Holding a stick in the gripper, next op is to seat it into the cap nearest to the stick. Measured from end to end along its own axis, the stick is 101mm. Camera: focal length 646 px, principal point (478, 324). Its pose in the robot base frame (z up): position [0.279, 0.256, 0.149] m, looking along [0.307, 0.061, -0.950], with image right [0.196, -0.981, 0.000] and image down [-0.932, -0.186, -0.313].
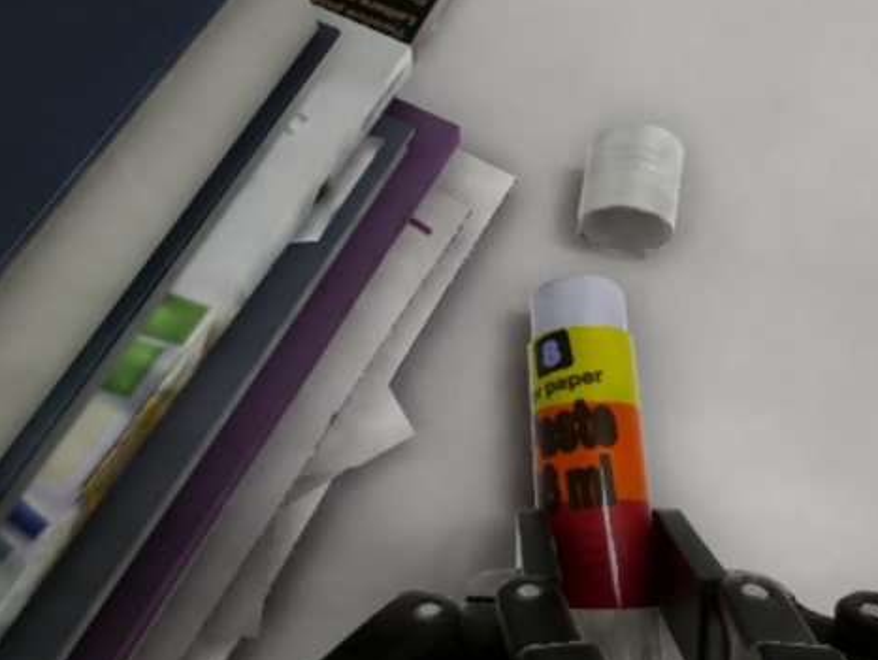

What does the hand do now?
Swing the stick's rear end 12° left, pivoting on its leading end. Shift the stick 11.3 mm right and 3.7 mm farther from the camera. Then slide it straight in.

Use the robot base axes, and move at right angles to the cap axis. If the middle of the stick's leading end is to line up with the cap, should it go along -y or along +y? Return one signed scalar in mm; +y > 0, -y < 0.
-11.7

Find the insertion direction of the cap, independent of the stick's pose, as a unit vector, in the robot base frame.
[1.00, 0.00, 0.00]

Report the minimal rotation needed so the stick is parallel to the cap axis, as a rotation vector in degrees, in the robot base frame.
[0, -3, -12]
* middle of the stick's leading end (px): (575, 291)
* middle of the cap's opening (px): (624, 230)
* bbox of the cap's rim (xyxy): [579, 207, 669, 250]
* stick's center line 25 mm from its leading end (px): (582, 374)
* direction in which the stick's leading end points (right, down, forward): [-0.02, -0.93, 0.36]
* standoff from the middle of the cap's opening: 23.6 mm
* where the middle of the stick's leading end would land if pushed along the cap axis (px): (587, 220)
